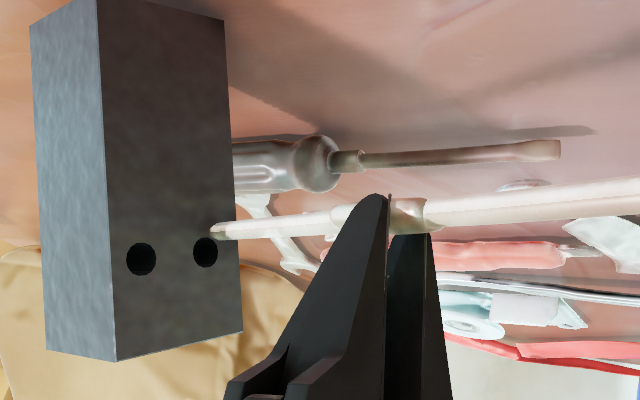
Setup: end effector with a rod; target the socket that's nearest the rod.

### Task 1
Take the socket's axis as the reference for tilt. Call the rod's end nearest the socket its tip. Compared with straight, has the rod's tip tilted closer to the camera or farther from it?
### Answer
Farther from the camera.
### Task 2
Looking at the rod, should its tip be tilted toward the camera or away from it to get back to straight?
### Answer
toward
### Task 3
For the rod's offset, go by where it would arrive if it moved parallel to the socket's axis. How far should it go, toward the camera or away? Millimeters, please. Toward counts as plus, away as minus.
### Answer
+2 mm
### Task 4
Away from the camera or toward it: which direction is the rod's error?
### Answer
Away from the camera.
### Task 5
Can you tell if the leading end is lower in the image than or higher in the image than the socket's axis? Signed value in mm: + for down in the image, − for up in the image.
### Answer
-5
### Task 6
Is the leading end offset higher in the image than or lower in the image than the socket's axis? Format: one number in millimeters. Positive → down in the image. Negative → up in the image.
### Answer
-5
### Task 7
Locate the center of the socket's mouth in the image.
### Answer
(205, 252)
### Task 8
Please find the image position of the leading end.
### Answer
(213, 232)
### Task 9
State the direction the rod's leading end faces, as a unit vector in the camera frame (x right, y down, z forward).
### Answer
[-0.58, 0.08, 0.81]
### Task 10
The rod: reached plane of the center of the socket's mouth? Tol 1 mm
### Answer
yes
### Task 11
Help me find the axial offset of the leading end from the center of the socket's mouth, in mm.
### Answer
1 mm
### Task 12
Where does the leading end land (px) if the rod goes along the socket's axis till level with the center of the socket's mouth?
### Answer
(210, 232)
